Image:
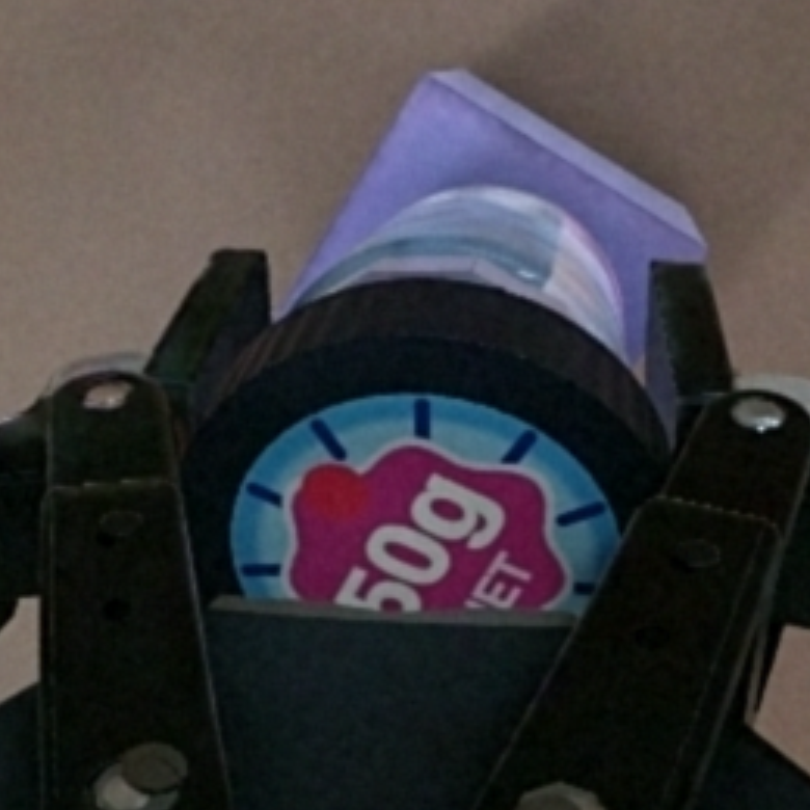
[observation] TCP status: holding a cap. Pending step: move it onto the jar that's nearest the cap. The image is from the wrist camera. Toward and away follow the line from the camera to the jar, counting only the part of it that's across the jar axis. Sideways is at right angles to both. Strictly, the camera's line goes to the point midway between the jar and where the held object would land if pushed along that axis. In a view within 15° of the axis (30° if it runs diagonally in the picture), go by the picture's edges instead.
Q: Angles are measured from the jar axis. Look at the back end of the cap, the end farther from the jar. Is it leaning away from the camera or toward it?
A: Away
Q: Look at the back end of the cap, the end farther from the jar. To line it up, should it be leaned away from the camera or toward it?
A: Toward it
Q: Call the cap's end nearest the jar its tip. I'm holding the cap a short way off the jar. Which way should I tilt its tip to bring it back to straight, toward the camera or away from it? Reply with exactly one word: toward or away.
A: away
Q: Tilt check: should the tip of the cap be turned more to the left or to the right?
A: right
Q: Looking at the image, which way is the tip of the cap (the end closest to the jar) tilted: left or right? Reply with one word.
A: left
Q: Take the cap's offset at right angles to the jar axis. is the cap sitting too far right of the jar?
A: yes
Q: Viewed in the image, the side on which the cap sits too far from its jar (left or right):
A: Right
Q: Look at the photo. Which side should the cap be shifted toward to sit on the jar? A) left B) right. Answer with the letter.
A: A
